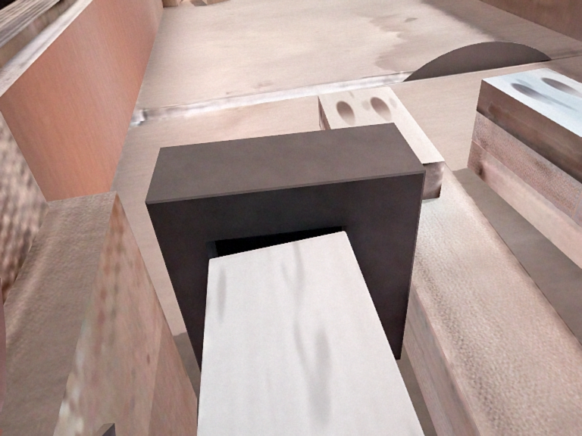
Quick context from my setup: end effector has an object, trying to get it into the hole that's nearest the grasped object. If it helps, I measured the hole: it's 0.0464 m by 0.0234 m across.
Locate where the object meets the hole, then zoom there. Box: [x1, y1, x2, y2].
[100, 126, 410, 436]
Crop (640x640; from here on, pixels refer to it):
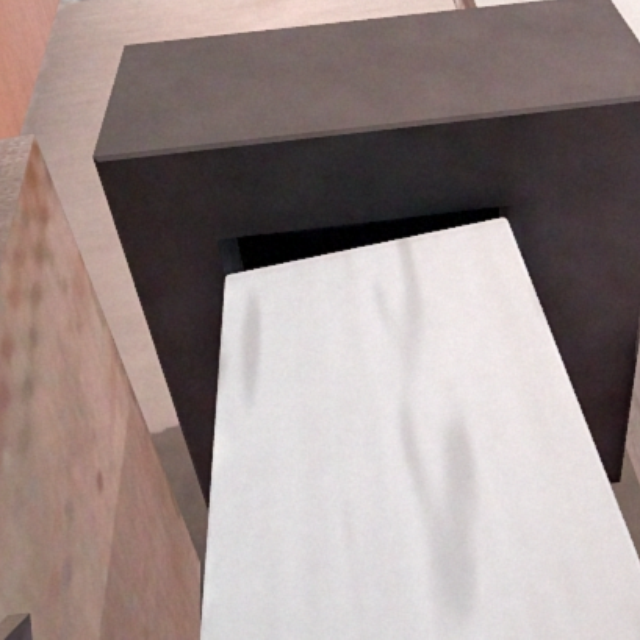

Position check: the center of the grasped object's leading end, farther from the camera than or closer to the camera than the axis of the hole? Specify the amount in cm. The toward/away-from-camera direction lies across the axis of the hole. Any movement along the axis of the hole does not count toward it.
closer, 0.01 cm

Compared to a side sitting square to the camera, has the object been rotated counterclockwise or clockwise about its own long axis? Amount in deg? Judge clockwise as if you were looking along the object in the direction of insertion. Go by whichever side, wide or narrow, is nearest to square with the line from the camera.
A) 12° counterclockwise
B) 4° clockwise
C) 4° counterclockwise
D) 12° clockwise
C

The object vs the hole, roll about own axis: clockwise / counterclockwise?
counterclockwise

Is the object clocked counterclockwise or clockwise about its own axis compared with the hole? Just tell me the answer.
counterclockwise

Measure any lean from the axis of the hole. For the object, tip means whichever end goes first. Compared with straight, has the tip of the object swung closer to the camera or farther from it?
farther

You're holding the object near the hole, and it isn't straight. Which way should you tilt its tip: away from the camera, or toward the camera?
toward
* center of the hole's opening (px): (376, 278)
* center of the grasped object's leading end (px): (377, 295)
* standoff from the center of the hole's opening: 0.39 cm
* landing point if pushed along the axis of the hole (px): (375, 278)
